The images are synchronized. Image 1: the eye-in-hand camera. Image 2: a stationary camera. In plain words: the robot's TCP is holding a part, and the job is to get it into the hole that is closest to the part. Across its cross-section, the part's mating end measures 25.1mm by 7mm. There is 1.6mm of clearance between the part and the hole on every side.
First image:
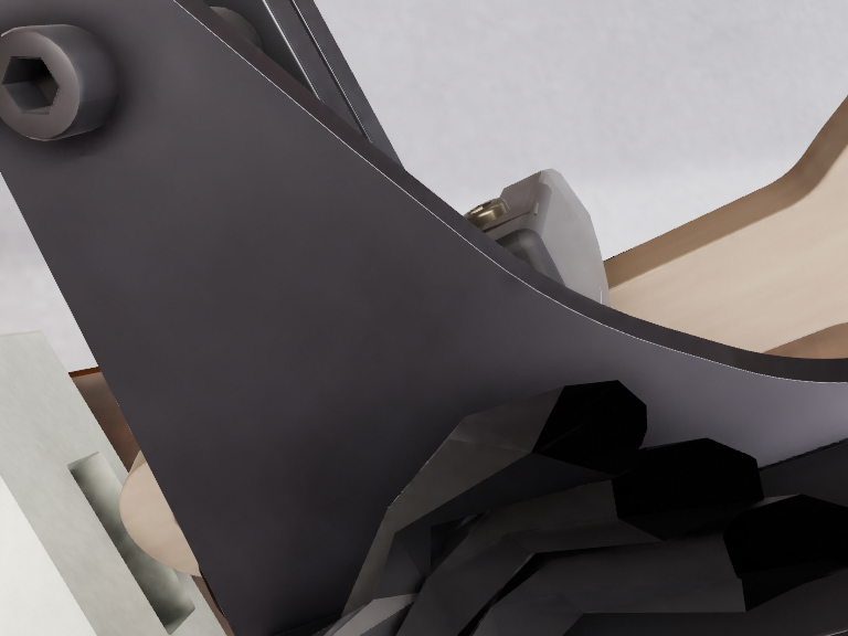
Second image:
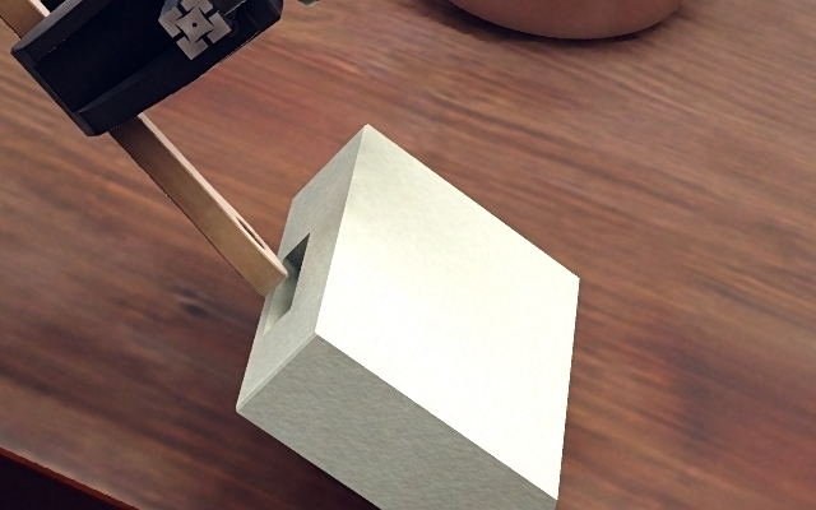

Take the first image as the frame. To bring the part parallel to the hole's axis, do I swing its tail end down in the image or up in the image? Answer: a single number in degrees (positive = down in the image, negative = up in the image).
-7

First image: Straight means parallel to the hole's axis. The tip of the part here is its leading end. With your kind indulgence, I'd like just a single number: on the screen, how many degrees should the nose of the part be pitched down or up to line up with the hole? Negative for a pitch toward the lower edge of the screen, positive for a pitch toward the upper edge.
-7°

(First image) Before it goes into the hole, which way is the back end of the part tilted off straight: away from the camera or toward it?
The back end is tilted 9° toward the camera.

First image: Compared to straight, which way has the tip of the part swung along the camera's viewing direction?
Away from the camera

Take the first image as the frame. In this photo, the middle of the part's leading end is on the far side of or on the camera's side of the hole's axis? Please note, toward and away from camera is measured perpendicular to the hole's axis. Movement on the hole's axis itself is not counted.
Far side

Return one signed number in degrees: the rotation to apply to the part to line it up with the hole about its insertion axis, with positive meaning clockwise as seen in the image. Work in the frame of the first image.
27

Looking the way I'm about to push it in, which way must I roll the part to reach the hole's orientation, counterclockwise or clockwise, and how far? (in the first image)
Clockwise, 27°.
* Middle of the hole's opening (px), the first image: [133, 539]
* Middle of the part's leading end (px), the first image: [145, 530]
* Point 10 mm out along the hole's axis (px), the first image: [189, 505]
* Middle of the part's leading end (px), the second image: [276, 284]
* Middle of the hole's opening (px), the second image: [286, 283]
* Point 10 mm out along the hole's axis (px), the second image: [250, 257]
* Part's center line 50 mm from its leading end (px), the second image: [121, 117]
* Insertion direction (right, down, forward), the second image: [0.78, 0.56, 0.29]
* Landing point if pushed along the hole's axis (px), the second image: [282, 288]
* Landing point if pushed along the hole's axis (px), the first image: [138, 534]
